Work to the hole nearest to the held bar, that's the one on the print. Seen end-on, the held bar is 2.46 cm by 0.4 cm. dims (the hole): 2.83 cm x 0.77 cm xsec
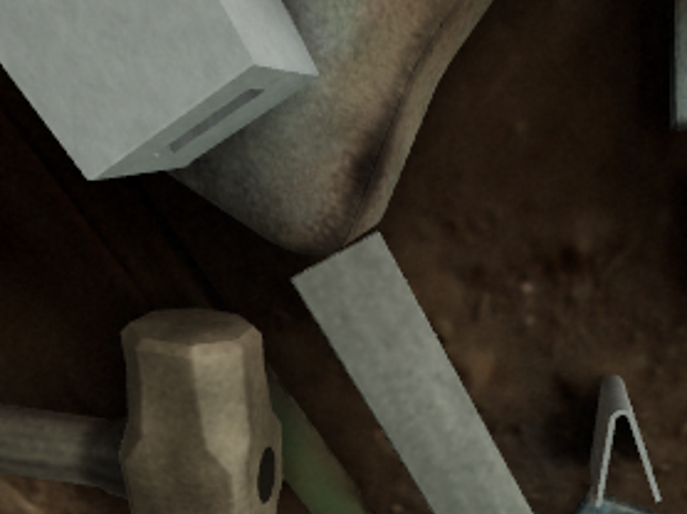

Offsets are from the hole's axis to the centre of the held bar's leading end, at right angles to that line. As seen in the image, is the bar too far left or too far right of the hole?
Too far right

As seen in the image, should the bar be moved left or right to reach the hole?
Left

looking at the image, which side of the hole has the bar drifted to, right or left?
right

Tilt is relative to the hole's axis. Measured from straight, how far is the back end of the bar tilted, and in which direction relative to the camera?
10°, toward the camera

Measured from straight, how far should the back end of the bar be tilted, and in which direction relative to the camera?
10°, away from the camera
